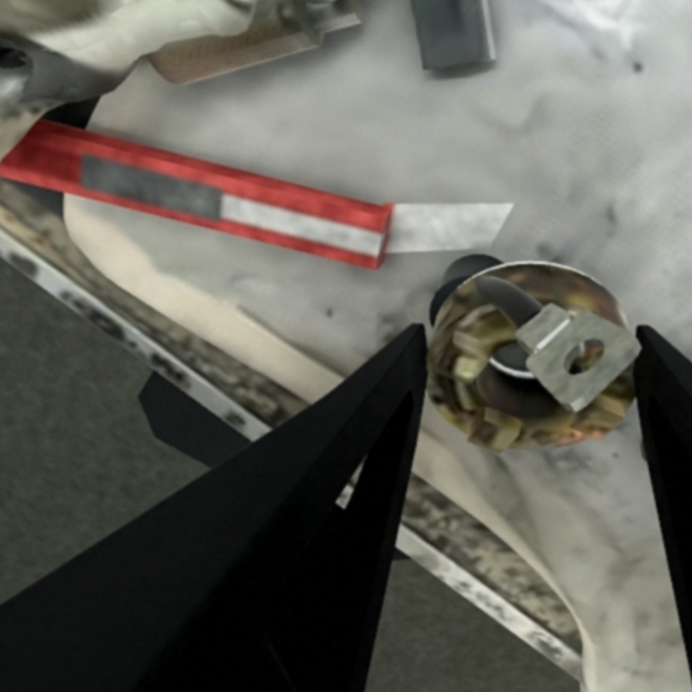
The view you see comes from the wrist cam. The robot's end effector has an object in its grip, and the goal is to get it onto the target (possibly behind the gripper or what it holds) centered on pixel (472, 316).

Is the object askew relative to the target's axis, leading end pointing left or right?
left
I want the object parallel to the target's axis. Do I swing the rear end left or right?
left
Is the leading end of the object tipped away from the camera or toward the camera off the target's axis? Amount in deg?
toward, 13°
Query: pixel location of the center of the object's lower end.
(531,337)
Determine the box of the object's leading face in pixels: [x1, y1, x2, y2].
[438, 261, 624, 400]
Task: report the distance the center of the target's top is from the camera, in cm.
13.7 cm
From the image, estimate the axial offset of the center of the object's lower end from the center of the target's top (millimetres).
8 mm
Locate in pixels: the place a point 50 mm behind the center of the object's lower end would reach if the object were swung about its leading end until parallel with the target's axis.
(533,502)
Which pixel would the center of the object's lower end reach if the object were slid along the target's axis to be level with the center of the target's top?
(530,321)
